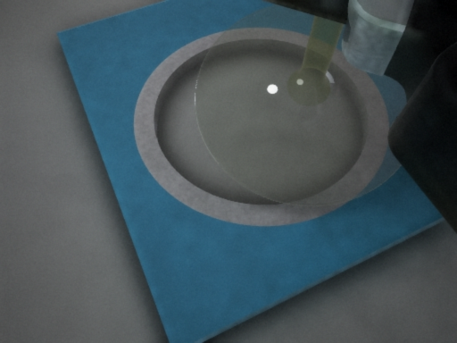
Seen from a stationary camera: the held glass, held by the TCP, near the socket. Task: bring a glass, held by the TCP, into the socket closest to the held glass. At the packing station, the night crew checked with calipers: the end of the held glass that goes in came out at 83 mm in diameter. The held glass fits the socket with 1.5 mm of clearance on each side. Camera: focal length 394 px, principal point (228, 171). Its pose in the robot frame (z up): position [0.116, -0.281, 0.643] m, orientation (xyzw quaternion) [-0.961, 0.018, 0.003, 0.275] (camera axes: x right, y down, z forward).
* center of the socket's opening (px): (260, 110)
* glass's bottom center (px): (305, 98)
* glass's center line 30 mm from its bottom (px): (319, 51)
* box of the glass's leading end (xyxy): [195, 6, 419, 206]
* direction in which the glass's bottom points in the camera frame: [0.04, 0.30, 0.95]
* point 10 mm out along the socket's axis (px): (261, 92)
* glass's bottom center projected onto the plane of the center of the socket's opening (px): (300, 118)
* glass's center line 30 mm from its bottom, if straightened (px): (319, 31)
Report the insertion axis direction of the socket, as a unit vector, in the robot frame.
[0.00, 0.00, -1.00]
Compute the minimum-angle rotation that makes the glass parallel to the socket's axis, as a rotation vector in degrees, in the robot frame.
[-15, 2, 0]
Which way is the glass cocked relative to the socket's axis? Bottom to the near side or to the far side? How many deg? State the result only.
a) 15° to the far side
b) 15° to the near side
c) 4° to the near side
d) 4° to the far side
a
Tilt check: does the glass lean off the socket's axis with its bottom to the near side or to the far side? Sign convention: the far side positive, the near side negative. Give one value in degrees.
15
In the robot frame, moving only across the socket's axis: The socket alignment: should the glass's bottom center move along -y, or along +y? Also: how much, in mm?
+y, 5.2 mm
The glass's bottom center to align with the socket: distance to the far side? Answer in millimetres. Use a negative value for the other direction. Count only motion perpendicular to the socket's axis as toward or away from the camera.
1.7
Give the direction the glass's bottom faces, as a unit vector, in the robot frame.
[0.04, 0.25, -0.97]
